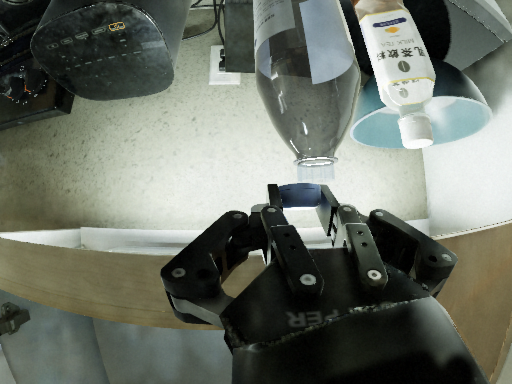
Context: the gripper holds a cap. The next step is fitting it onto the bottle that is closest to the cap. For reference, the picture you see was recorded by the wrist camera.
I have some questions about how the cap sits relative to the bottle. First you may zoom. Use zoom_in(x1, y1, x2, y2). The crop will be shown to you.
zoom_in(230, 130, 360, 260)
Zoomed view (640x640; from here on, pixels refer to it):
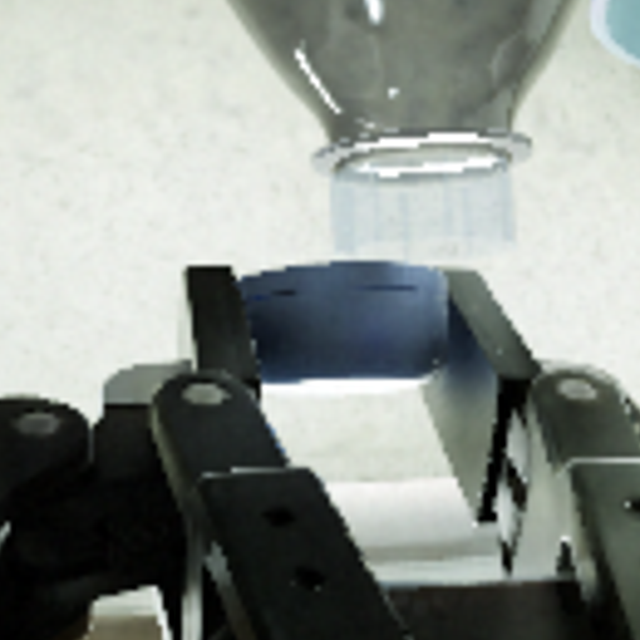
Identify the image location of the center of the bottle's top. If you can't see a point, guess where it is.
(427, 252)
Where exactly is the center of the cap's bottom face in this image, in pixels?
(335, 282)
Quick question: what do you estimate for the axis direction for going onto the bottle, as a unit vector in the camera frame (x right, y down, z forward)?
[-0.02, -1.00, 0.09]
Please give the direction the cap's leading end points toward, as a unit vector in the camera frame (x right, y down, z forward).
[-0.02, -0.99, 0.17]
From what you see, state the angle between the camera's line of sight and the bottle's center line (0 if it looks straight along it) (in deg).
83 degrees
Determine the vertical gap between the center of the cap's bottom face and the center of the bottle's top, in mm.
3.3 mm
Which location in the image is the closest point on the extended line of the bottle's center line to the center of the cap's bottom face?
(428, 275)
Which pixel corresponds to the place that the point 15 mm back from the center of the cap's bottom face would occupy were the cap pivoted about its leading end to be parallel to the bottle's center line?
(338, 386)
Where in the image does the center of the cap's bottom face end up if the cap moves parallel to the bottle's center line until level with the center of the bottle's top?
(334, 260)
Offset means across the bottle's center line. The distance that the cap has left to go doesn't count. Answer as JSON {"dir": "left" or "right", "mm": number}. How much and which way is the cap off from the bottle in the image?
{"dir": "left", "mm": 13.3}
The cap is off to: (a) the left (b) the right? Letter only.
a
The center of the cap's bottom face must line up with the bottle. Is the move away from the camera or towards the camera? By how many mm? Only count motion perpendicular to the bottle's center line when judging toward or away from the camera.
Can't tell exactly from this view: somewhere between 16.0 mm towards and 6.0 mm away. A closer look or another angle would help.
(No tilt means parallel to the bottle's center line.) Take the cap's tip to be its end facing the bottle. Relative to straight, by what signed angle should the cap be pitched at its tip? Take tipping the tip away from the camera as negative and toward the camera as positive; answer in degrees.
+4°
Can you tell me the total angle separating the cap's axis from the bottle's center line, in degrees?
4 degrees
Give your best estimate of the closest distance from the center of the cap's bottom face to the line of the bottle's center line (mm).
13.9 mm
